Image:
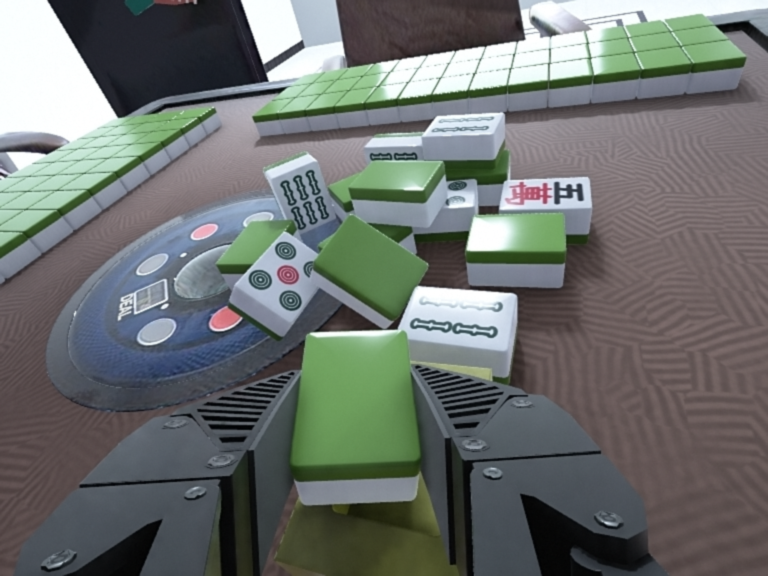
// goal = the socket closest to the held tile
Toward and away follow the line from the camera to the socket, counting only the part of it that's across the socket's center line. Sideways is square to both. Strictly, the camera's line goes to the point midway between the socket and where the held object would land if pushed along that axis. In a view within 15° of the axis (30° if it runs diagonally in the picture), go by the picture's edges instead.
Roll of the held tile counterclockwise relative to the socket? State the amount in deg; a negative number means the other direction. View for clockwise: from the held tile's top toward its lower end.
18.5
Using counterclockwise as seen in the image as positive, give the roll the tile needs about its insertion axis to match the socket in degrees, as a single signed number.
-18.5
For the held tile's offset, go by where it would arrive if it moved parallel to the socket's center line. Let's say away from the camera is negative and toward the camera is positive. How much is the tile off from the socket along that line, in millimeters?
-8.7 mm
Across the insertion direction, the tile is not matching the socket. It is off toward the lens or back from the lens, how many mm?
Back from the lens, 8.7 mm.
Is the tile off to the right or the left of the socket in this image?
The left
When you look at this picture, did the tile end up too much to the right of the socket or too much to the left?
left
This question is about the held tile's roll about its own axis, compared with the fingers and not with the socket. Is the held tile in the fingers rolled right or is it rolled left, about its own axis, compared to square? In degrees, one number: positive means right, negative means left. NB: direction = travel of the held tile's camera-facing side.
-1.4
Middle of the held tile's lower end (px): (359,430)
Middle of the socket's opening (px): (403,446)
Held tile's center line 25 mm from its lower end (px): (356,387)
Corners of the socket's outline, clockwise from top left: (374,380), (465,391), (442,537), (330,510)
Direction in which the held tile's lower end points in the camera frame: [0.00, 0.76, 0.65]
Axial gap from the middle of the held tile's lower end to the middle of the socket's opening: 0.0070 m
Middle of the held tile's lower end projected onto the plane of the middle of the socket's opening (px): (363,440)
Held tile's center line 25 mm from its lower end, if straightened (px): (339,389)
